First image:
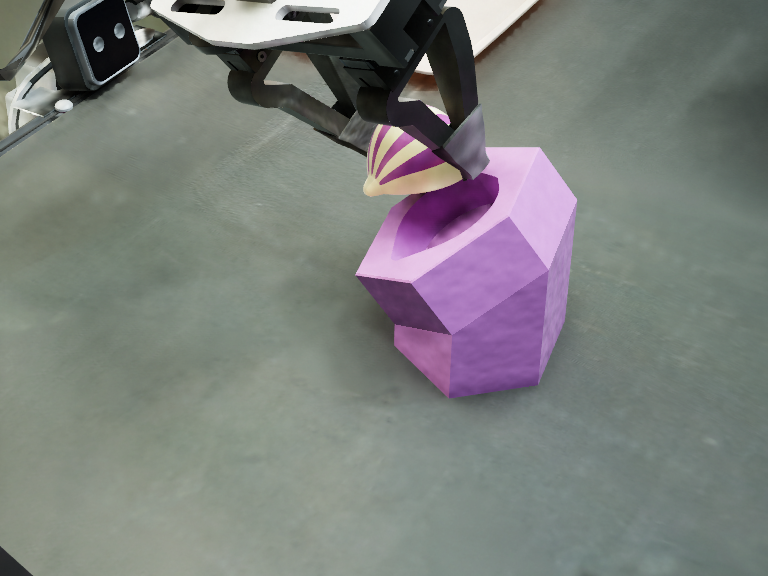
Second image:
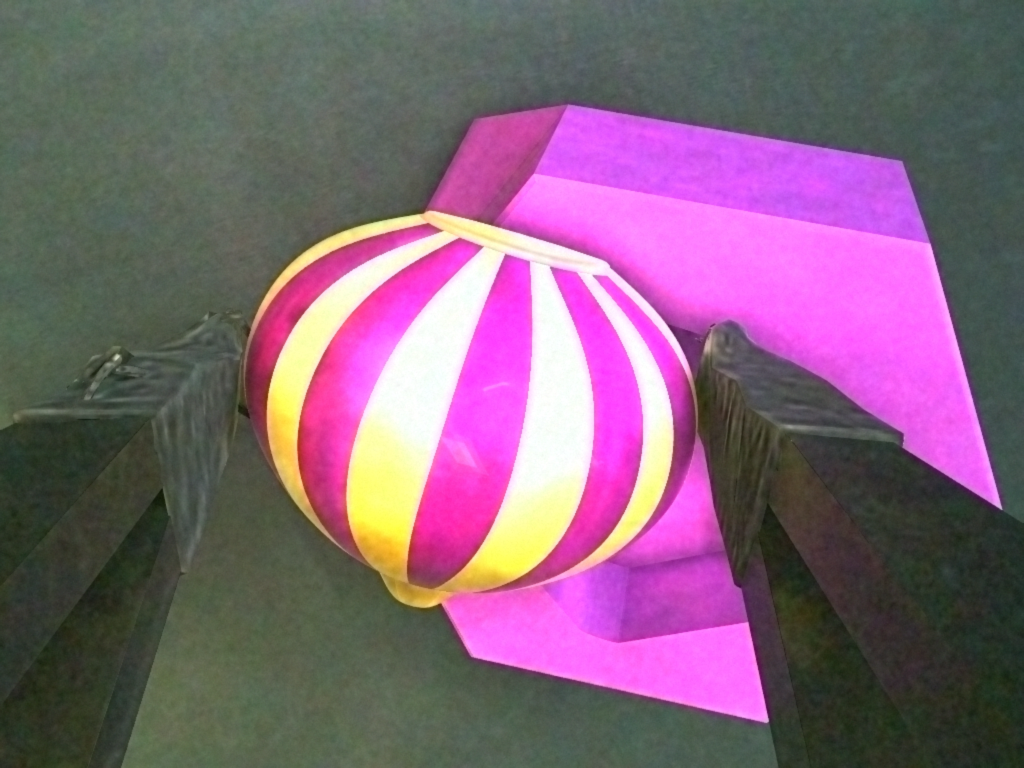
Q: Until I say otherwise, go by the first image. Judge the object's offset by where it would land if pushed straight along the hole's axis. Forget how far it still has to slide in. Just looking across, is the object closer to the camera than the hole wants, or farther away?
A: farther away

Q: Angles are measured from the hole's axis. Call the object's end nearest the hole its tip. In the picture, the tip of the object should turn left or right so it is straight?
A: right

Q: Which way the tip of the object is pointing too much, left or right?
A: It points too much to the left.

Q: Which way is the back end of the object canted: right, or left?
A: It's canted right.
